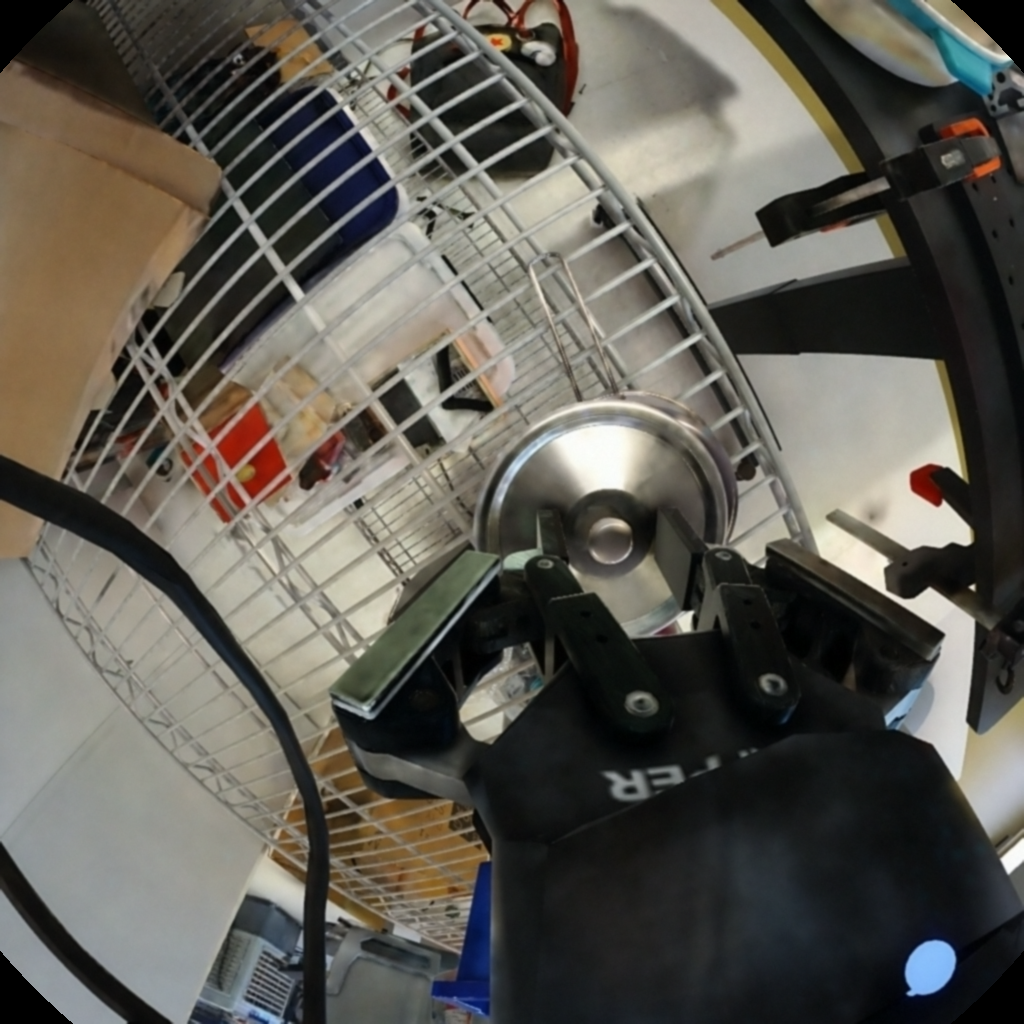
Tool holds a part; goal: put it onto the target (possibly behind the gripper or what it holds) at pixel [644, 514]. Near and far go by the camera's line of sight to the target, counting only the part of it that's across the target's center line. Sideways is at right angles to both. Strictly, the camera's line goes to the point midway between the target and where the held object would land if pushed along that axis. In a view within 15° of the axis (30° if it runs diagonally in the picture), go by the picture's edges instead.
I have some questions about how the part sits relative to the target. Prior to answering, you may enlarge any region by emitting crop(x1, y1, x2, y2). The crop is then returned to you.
crop(350, 240, 820, 710)
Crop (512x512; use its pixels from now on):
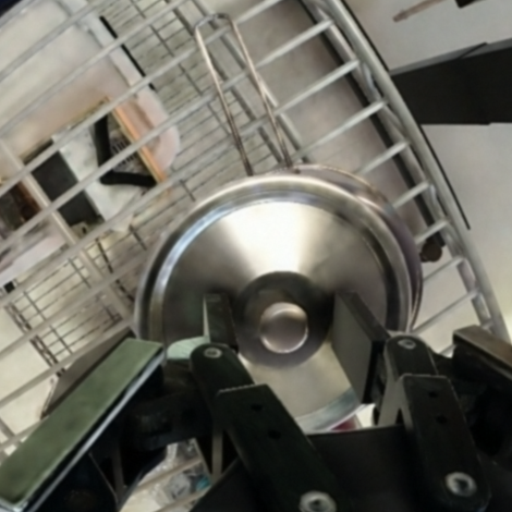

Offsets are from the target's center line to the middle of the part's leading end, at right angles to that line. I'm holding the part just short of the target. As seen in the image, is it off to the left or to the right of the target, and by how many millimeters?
To the left, 16.7 mm

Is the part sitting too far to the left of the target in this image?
Yes

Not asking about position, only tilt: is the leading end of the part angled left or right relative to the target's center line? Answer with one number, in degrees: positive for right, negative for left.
-3

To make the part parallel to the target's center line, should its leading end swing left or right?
right

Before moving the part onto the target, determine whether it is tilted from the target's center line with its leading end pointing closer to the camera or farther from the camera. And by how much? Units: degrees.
farther, 2°

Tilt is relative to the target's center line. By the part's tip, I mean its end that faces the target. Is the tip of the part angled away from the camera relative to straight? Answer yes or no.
yes

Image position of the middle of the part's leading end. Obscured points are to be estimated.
(278, 317)

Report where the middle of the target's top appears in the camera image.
(320, 299)

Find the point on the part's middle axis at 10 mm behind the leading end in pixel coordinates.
(283, 327)

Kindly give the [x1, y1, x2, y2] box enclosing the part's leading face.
[156, 196, 390, 423]

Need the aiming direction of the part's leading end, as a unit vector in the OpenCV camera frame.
[0.01, -0.27, 0.96]

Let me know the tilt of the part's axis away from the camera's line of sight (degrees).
21°

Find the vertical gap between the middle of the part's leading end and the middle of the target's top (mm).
13.0 mm

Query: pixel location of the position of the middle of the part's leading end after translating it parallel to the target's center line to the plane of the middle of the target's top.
(273, 305)
